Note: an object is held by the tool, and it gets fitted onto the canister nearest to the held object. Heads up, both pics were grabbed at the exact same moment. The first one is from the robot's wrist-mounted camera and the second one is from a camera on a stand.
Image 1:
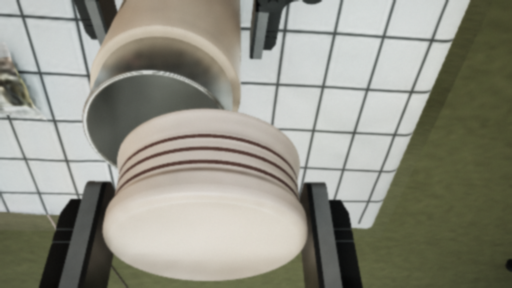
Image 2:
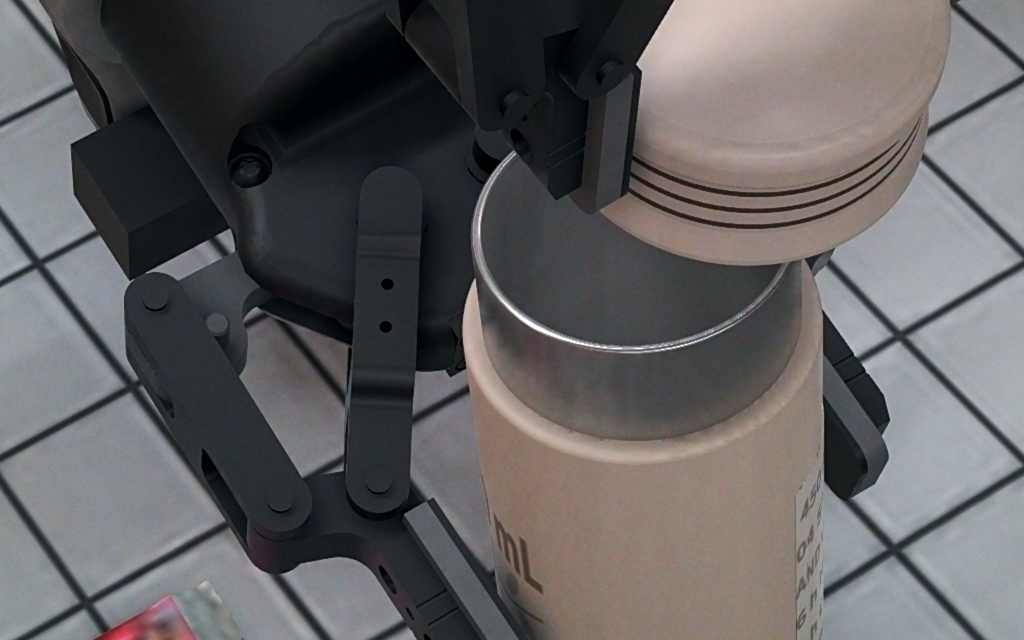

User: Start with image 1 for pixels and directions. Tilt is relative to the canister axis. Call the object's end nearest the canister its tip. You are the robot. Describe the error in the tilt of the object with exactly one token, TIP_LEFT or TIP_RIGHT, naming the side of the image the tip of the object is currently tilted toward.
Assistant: TIP_LEFT
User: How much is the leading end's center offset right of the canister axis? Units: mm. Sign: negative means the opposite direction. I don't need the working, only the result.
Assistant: 20.8
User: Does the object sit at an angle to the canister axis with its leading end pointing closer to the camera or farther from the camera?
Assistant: Closer
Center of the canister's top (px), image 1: (158, 133)
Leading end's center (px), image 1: (210, 168)
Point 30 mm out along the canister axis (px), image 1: (145, 191)
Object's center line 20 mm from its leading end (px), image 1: (208, 217)
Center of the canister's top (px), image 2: (635, 223)
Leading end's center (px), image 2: (736, 106)
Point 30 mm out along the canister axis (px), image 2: (627, 103)
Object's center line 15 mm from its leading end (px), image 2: (744, 53)
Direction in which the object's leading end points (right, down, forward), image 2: [-0.03, 0.52, 0.85]
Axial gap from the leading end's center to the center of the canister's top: 16.8 mm
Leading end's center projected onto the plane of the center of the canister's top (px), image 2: (738, 173)
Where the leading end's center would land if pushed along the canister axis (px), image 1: (212, 137)
